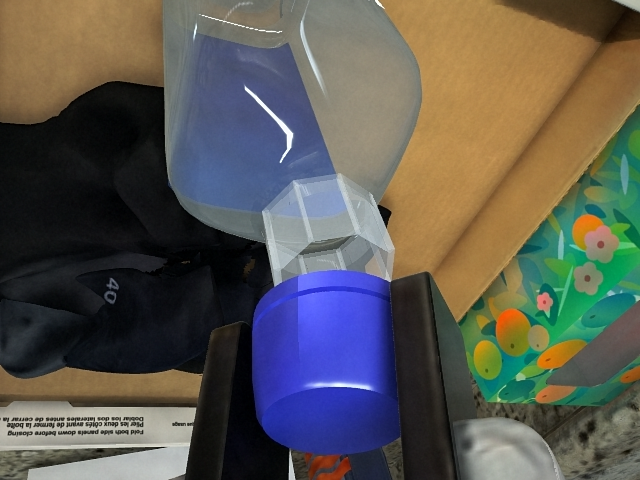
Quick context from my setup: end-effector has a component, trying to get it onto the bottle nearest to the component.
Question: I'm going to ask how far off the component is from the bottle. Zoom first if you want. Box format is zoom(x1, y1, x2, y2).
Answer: zoom(180, 160, 480, 460)
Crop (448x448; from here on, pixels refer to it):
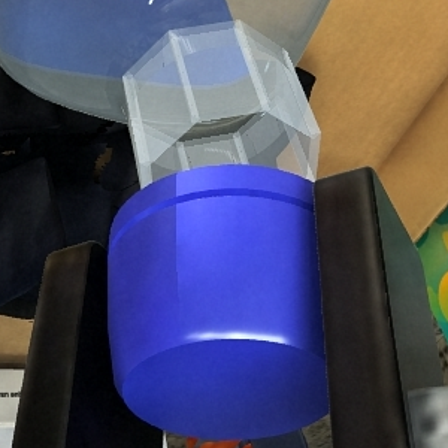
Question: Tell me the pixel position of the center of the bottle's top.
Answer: [231, 172]
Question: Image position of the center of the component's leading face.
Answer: [230, 237]
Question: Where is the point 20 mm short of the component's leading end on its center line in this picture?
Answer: [232, 381]
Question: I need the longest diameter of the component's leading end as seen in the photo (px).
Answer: 240 px
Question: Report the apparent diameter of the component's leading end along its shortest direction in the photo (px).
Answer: 144 px
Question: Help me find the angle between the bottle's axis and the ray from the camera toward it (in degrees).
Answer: 50.2°
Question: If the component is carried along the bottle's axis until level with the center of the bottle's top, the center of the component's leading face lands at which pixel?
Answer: [218, 193]
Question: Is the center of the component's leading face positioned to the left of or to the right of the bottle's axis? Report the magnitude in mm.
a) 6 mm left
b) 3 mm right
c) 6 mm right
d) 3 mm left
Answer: d
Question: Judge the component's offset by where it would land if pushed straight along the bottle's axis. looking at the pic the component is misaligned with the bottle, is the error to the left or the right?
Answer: to the left
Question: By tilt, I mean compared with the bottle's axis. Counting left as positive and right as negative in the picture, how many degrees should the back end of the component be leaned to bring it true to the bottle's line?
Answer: -11.7°
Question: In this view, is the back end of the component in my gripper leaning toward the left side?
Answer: Yes
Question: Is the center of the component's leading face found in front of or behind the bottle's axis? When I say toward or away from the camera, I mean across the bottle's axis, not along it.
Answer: Behind
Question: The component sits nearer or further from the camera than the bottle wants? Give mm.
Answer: Further, 4 mm.
